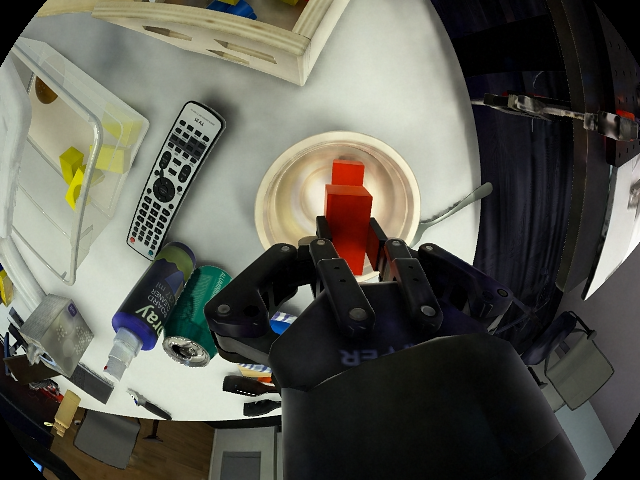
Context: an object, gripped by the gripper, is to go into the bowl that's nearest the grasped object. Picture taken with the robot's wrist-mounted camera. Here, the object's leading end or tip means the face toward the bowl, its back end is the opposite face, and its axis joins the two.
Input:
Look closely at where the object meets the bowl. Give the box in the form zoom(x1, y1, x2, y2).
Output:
zoom(150, 50, 420, 320)
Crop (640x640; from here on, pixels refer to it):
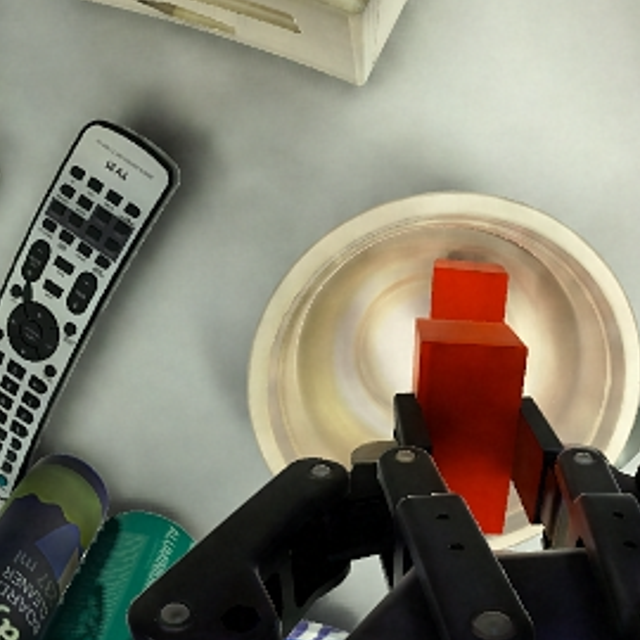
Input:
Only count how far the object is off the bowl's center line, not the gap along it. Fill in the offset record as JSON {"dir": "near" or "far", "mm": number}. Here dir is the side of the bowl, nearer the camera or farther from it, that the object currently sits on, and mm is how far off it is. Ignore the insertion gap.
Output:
{"dir": "near", "mm": 10.4}
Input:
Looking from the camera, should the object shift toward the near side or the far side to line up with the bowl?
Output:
Far side
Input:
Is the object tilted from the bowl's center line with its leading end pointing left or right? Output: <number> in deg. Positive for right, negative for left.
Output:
1
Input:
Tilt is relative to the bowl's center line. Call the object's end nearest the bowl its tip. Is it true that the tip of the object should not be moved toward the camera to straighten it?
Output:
No
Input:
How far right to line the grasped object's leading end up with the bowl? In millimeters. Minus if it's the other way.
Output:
0.0
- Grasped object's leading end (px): [454, 409]
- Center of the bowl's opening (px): [452, 401]
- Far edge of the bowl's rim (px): [496, 538]
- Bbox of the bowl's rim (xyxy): [267, 215, 624, 547]
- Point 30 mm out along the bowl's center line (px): [464, 438]
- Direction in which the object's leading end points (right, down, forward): [-0.03, -0.42, 0.91]
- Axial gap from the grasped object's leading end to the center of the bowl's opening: 27.7 mm
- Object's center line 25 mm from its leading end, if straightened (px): [466, 445]
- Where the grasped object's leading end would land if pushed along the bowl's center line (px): [444, 377]
